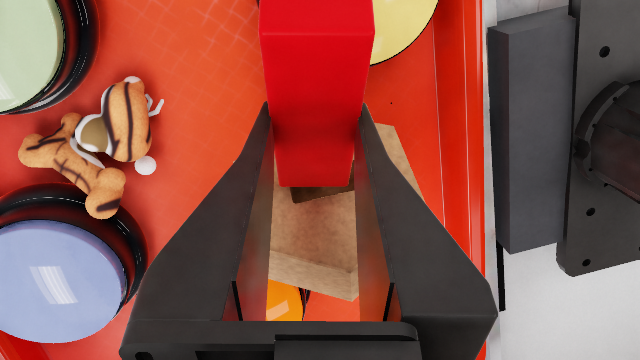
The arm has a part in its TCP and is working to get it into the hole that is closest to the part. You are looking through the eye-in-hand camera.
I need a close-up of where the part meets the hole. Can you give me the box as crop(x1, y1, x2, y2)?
crop(170, 0, 530, 360)
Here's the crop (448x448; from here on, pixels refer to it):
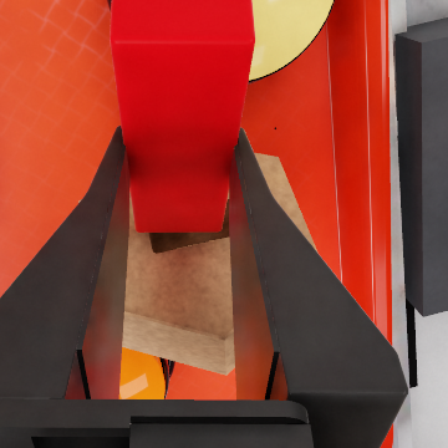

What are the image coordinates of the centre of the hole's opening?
[192, 225]

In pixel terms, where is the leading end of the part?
[178, 214]

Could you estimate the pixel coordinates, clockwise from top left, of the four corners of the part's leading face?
[136, 196], [220, 196], [222, 233], [135, 234]

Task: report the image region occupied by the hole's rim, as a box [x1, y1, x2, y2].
[144, 197, 241, 254]

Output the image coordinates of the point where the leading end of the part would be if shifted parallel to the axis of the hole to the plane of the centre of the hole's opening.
[179, 224]

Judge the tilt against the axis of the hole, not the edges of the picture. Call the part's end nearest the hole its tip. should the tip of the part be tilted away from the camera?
no

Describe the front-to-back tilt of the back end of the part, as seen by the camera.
Leaning toward the camera

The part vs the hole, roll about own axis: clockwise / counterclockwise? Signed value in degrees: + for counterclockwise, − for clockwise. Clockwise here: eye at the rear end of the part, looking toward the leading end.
-12

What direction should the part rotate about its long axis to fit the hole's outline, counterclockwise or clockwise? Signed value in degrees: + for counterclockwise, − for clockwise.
12

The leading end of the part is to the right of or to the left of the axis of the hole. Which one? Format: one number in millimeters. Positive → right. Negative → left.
-4.2

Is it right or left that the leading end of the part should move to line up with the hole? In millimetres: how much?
4.2 mm right

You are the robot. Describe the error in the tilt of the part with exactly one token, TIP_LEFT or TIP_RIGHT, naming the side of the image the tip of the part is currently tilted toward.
TIP_LEFT

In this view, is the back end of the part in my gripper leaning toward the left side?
No

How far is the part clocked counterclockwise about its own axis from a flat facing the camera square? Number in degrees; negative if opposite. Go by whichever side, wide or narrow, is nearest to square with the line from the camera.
2

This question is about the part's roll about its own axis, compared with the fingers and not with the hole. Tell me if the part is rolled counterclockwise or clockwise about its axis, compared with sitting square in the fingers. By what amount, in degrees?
1 deg counterclockwise

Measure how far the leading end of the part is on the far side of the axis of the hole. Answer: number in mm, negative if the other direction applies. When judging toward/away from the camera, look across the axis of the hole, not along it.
1.1

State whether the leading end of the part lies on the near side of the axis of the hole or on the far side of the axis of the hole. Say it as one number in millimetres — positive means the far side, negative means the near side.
1.1

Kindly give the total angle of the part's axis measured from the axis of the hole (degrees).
10
